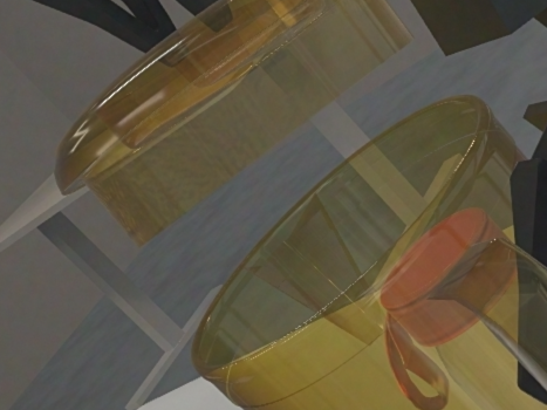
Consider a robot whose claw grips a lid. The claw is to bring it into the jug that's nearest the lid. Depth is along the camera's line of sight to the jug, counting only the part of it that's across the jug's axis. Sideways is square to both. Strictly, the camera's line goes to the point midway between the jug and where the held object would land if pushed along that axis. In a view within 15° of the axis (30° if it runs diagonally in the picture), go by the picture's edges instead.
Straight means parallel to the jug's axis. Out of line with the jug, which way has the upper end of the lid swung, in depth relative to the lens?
Away from the lens

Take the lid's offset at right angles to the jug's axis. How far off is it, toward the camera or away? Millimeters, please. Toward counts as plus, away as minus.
-10.5 mm

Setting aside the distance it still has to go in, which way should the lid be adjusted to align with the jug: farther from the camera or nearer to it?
Nearer

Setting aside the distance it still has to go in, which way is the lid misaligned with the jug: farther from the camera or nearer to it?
Farther

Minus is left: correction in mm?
-6.1 mm

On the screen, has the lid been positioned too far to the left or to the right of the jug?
It has been positioned too far to the right.

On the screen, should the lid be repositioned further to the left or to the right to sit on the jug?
It should be repositioned further to the left.

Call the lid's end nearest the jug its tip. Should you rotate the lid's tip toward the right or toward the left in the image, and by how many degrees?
Toward the right, 5°

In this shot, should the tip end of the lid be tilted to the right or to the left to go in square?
It should be tilted to the right.

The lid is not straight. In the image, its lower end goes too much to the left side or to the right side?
left
